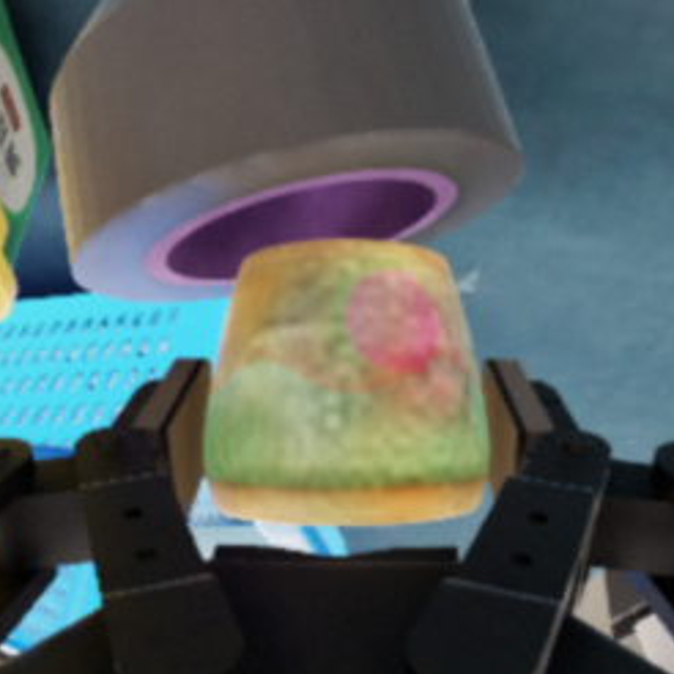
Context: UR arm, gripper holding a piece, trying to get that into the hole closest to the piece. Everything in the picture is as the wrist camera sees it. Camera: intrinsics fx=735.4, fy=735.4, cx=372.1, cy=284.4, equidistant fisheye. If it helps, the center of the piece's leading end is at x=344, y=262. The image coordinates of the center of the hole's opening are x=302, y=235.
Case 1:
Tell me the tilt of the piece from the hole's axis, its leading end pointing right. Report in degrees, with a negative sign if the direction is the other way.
+14

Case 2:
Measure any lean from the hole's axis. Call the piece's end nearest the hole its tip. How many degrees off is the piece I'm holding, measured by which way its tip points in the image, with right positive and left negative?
14°

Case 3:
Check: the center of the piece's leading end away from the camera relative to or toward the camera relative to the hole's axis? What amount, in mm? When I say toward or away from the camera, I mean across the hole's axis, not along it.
Unclear from this view: somewhere between 2 mm toward and 8 mm away. I'd look again from closer, or from another side.

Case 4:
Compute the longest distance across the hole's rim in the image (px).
278 px

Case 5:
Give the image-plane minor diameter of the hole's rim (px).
76 px

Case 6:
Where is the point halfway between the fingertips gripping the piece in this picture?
x=346, y=405

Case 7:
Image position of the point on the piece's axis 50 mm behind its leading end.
x=346, y=494

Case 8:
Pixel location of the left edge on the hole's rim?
x=170, y=270

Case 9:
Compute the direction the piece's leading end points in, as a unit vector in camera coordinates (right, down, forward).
[-0.01, -0.98, 0.18]

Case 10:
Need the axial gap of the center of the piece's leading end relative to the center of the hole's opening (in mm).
7 mm

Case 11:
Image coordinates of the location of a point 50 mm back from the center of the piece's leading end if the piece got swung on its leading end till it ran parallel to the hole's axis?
x=404, y=487

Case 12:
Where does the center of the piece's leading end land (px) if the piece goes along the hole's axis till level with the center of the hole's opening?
x=336, y=230

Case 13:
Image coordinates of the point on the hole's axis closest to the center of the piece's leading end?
x=311, y=268
